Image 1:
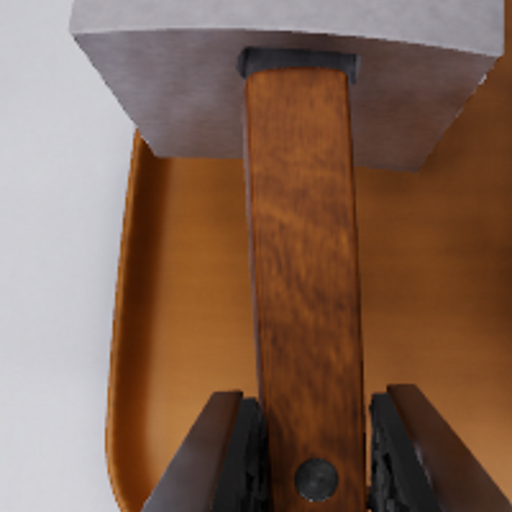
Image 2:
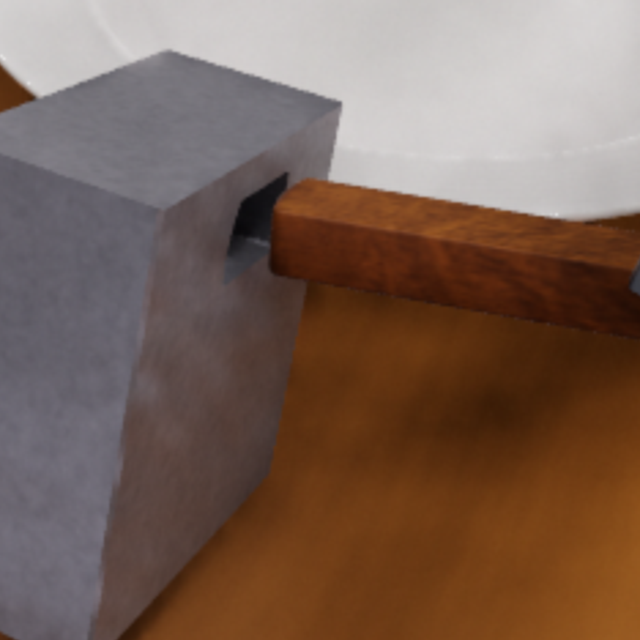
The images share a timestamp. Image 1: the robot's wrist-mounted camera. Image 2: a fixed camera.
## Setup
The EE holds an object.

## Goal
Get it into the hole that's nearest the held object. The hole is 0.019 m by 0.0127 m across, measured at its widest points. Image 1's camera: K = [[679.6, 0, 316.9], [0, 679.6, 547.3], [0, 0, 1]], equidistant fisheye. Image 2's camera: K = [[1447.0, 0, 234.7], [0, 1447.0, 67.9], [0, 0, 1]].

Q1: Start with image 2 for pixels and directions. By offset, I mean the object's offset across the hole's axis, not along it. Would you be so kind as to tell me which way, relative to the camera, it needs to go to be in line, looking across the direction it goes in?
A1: Away from the camera

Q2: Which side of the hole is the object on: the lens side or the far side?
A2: the lens side

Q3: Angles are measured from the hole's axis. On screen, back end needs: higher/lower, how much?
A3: Lower, 9°

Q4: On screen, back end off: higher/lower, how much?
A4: Higher, 9°

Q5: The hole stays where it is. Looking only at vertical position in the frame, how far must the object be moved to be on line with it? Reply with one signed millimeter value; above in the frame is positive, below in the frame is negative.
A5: -1.6 mm

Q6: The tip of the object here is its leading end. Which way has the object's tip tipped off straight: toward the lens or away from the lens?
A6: Toward the lens, by 4°.

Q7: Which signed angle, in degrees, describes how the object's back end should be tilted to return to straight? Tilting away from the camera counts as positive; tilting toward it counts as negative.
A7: -4°

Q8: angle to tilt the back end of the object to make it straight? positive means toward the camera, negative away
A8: +4°
